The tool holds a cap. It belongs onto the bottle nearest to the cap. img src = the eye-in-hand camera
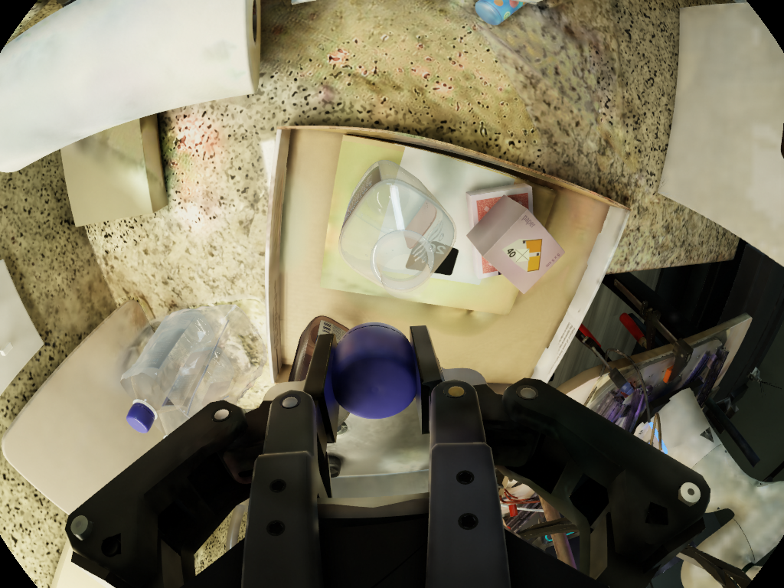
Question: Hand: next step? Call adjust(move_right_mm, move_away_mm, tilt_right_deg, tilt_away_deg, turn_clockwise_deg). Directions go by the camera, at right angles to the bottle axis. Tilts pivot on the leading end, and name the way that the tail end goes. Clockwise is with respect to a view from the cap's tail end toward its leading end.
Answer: adjust(16.7, -12.4, -1, 10, 0)
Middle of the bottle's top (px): (405, 277)
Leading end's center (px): (374, 355)
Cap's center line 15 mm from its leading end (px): (374, 377)
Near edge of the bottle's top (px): (404, 254)
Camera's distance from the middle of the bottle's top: 14.6 cm
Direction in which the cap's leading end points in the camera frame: [-0.06, -0.35, 0.94]
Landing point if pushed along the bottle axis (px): (373, 303)
